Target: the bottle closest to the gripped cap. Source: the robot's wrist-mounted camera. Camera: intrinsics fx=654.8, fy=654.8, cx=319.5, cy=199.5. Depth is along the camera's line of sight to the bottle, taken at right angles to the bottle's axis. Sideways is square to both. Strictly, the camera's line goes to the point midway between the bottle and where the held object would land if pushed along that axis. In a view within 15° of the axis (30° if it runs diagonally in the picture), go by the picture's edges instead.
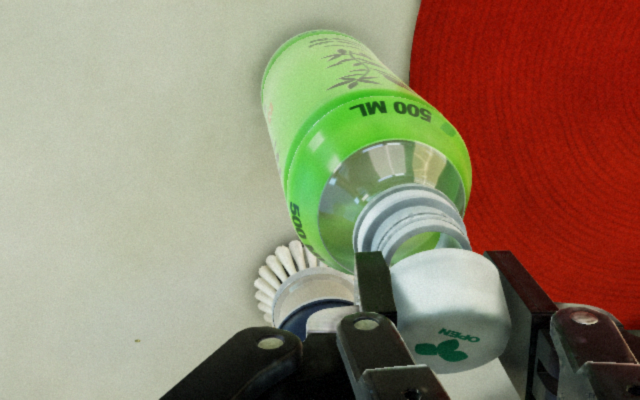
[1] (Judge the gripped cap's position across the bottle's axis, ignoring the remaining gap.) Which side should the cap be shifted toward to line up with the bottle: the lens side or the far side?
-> the far side
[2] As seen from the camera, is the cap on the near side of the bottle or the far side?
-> near
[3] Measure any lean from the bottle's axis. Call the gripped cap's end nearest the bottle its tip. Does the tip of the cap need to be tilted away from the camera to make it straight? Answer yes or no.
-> yes
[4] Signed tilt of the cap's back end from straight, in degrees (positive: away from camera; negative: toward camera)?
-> +18°
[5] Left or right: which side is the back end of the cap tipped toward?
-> Left
